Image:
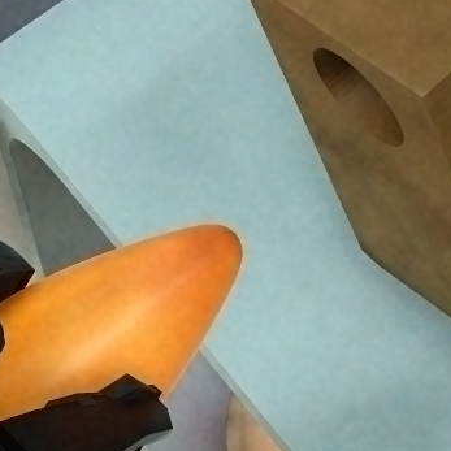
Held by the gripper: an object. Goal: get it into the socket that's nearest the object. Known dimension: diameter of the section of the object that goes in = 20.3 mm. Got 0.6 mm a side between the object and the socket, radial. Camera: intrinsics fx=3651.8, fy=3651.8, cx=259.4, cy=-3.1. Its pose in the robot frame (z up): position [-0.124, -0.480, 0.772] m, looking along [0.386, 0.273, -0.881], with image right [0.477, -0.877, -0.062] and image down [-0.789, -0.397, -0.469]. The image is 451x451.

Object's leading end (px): (236, 234)
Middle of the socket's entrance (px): (358, 97)
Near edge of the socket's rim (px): (371, 84)
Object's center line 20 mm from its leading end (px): (143, 310)
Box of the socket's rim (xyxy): [312, 48, 403, 146]
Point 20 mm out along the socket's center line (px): (272, 175)
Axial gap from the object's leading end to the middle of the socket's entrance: 31 mm
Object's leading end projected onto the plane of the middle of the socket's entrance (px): (369, 113)
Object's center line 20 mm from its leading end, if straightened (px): (148, 314)
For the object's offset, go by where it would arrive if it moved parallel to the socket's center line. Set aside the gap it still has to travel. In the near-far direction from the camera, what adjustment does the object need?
Move it nearer the camera.
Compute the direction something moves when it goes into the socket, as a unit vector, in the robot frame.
[0.95, -0.30, 0.00]
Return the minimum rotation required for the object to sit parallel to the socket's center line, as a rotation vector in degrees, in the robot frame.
[0, 1, 4]
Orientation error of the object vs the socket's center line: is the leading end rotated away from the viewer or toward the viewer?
Toward
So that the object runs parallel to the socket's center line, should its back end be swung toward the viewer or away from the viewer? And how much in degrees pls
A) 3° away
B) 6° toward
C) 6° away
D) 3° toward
D
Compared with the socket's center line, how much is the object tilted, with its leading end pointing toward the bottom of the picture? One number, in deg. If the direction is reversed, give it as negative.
3
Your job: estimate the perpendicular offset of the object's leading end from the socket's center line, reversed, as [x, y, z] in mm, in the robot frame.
[0.8, 2.5, 2.3]
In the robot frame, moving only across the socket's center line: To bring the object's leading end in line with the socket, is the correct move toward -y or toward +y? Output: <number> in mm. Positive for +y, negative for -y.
2
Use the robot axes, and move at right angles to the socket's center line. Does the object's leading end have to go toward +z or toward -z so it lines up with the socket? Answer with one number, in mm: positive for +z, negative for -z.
2
